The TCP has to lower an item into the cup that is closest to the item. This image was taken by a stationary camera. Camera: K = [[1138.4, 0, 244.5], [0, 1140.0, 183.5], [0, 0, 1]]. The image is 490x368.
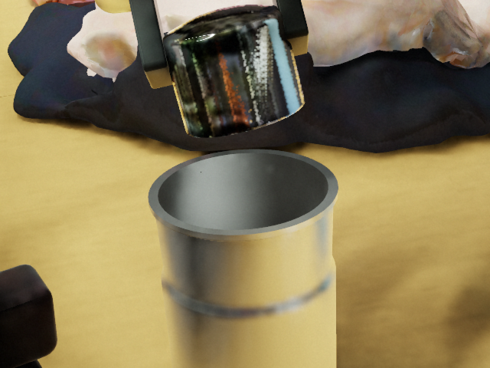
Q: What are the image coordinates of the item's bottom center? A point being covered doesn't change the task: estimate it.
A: x=245, y=117
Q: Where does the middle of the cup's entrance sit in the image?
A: x=243, y=191
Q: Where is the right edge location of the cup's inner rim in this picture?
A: x=328, y=186
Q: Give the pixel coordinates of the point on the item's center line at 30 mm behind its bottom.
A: x=220, y=22
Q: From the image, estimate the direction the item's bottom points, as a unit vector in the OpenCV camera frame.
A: [0.26, 0.93, 0.27]
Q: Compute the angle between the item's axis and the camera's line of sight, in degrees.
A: 77°
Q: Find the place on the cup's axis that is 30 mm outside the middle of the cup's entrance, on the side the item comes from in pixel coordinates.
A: x=236, y=99
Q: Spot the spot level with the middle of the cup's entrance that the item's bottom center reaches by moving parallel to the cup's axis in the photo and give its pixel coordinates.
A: x=249, y=174
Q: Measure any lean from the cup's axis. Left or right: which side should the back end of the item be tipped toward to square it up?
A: Right
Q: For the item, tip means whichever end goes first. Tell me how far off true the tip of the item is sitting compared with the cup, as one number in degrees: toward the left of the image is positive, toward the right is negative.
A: -11°
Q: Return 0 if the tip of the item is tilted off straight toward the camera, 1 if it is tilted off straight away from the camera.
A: 0
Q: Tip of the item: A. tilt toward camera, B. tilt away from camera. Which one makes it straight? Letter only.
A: B
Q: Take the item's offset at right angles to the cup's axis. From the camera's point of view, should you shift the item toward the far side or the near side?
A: The near side
